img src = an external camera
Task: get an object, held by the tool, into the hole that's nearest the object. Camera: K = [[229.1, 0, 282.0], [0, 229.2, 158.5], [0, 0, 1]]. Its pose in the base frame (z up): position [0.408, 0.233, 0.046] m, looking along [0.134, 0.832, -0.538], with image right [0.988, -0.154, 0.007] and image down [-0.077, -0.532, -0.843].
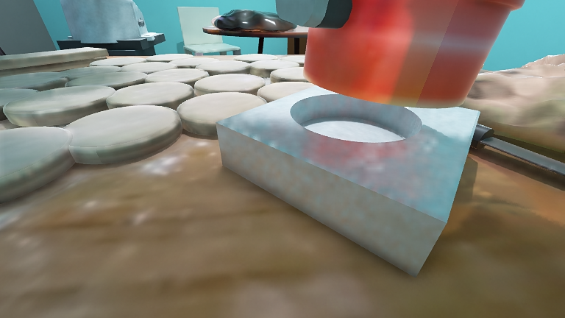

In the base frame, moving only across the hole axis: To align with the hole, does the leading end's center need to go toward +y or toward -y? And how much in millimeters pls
19 mm +y
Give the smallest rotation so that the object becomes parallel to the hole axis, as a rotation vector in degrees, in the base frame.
[0, -5, 0]
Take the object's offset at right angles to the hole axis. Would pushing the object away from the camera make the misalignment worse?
No
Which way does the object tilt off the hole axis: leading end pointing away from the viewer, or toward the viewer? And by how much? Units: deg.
2° toward
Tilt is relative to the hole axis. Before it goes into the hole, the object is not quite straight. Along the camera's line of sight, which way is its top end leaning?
Away from the camera
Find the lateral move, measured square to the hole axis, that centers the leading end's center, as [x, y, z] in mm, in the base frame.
[0.6, 18.8, 0.0]
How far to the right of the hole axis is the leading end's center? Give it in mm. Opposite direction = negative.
+8
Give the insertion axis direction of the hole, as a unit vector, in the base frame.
[0.00, 0.00, -1.00]
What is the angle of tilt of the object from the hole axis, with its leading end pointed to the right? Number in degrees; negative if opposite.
-4
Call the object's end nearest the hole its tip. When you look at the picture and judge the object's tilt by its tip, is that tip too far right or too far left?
The tip is too far left.
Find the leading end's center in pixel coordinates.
(376, 82)
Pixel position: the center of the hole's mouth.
(352, 112)
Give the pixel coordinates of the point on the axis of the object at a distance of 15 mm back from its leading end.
(388, 44)
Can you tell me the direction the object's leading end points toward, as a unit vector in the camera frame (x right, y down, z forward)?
[-0.09, 0.85, 0.53]
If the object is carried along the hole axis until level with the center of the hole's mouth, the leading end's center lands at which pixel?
(366, 126)
